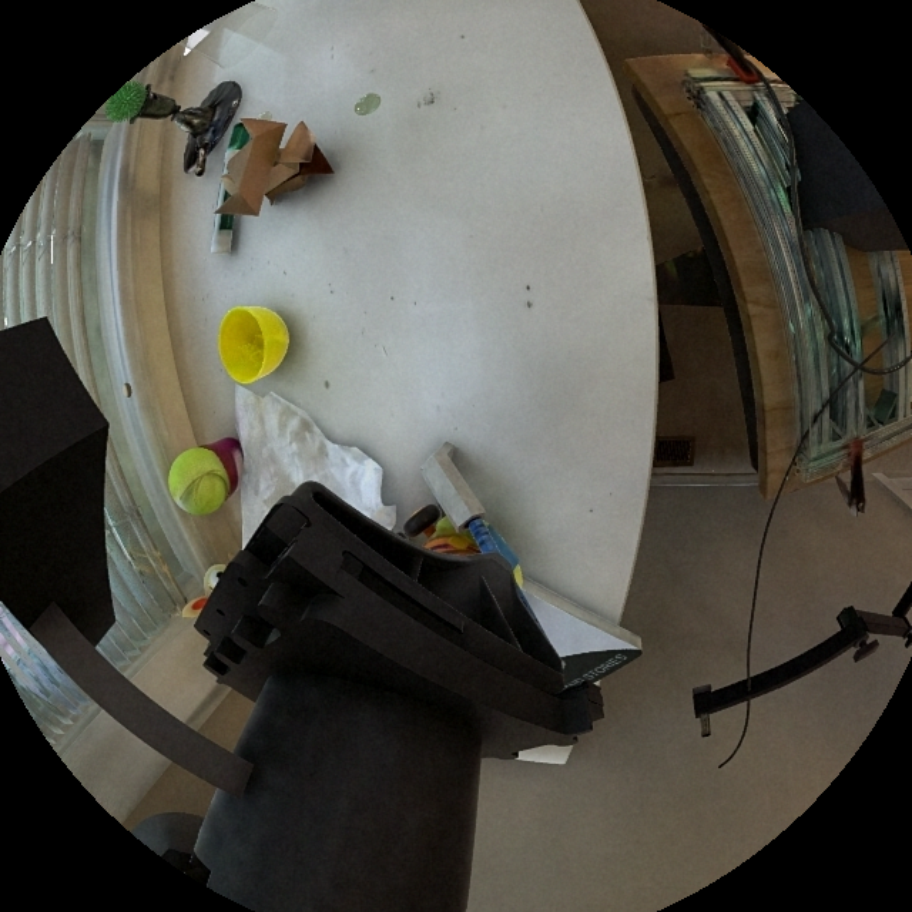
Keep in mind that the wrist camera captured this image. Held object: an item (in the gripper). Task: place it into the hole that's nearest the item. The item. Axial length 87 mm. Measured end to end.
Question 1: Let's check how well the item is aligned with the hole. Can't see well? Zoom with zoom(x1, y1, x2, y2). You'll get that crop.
zoom(400, 450, 550, 600)
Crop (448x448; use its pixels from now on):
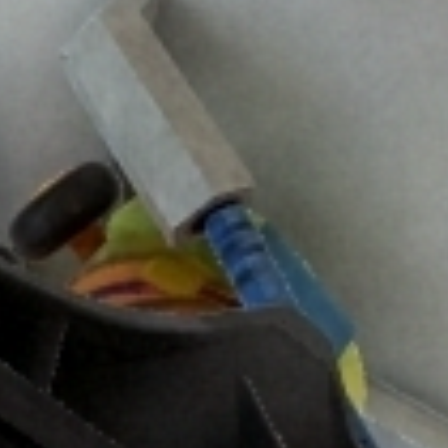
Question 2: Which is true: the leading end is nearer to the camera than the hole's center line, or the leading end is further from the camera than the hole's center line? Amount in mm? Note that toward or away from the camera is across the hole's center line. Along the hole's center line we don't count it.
Unclear from this view: somewhere between 7.0 mm nearer and 4.0 mm further. A closer look or another angle would help.
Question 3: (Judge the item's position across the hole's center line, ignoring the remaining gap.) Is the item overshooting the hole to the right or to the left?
right
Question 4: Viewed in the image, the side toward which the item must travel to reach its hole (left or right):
Left
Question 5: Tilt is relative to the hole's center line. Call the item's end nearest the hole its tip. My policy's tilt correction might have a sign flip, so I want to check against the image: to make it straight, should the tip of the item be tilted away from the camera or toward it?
The tip should be tilted toward the camera.
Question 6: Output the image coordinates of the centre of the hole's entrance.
(213, 217)
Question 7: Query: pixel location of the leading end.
(224, 219)
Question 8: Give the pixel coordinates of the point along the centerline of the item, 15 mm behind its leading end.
(258, 282)
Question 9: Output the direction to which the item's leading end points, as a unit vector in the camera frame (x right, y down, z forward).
[-0.37, -0.65, 0.66]
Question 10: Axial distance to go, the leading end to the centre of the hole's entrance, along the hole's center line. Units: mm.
1.6 mm
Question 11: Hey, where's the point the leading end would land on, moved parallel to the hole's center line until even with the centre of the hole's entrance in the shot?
(220, 212)
